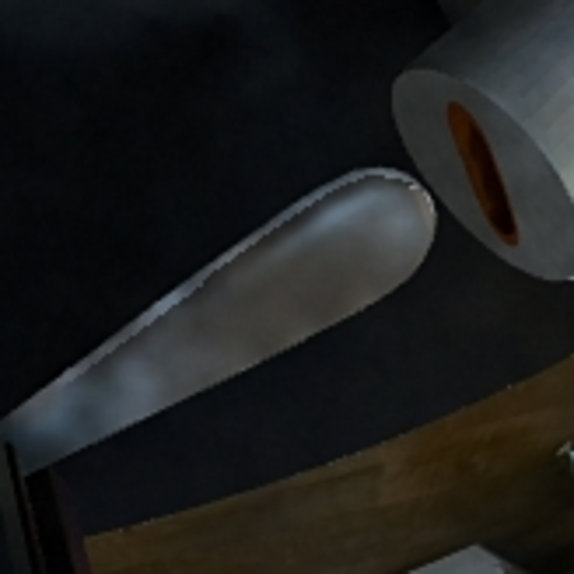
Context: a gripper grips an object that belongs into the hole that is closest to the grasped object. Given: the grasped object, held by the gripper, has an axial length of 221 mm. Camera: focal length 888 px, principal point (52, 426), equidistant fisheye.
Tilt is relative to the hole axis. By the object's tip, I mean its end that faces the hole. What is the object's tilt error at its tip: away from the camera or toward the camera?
The tip is off by 12° toward the camera.
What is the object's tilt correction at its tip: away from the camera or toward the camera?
The tip needs 12° away from the camera.
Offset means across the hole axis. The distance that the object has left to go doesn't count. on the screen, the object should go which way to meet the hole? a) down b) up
a
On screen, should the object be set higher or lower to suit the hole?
lower
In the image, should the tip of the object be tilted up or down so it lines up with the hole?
up
